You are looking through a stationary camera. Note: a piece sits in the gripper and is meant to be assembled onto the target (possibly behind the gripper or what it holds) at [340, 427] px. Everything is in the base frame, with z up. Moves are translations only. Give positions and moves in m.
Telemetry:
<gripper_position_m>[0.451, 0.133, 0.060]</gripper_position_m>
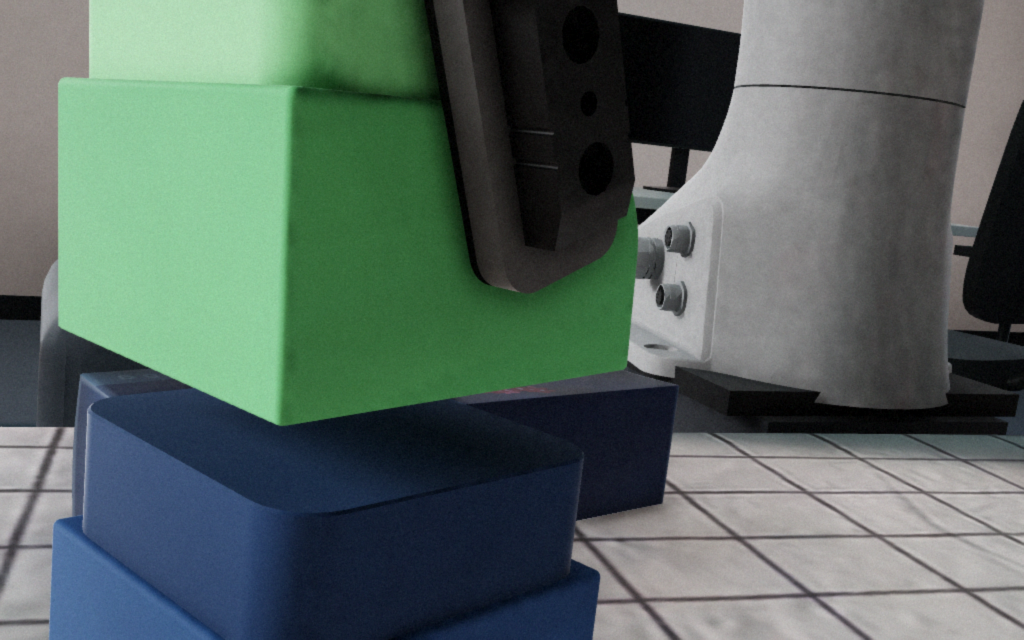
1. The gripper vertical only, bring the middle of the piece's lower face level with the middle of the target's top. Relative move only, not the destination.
[0.000, 0.000, -0.013]
